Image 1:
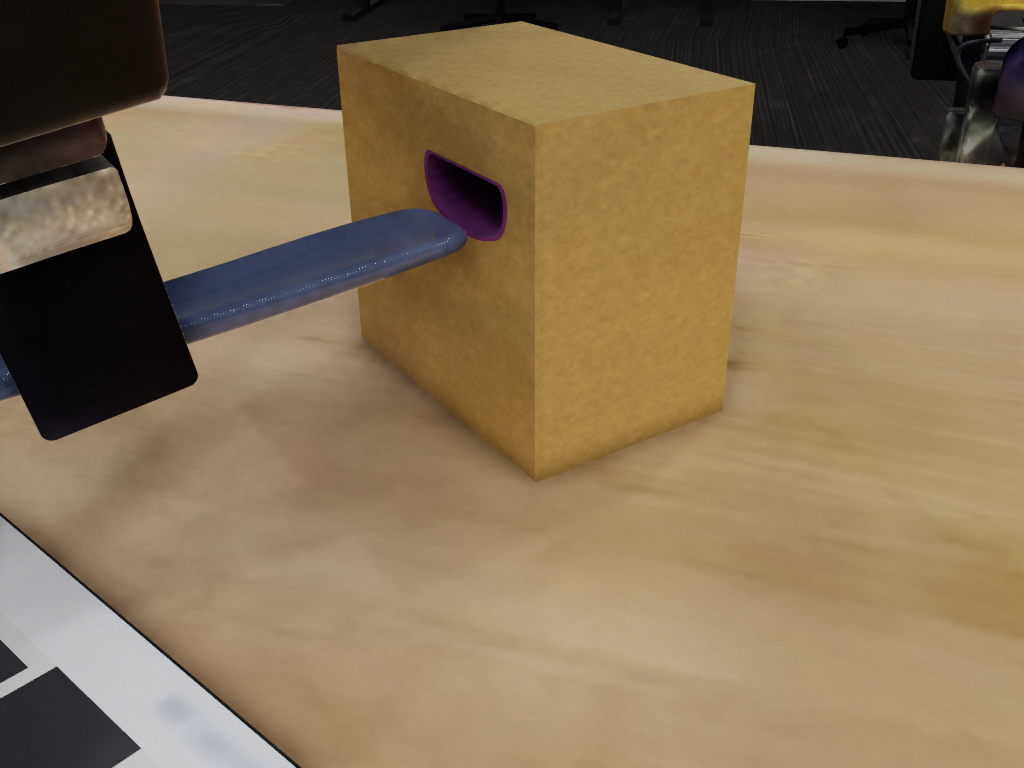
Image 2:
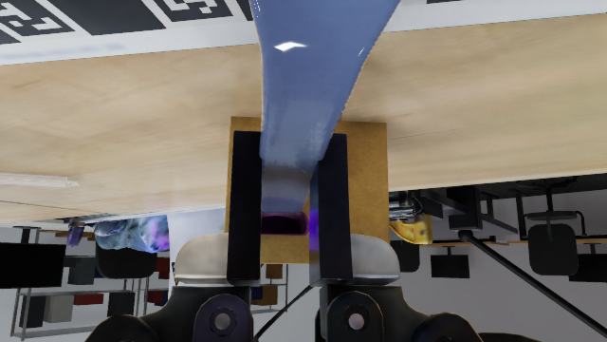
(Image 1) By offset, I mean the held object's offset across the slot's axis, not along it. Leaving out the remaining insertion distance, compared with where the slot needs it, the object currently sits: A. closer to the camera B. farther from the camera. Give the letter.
B

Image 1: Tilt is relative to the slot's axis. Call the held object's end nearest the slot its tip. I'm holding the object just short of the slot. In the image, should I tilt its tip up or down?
Down

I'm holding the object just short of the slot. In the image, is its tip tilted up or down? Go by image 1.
Up

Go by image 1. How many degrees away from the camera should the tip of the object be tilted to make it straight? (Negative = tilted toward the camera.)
2.8°

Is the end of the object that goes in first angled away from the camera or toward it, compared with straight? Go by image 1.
toward

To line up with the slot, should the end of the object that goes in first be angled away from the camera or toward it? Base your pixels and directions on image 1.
away

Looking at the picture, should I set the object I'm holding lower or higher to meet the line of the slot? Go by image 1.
higher
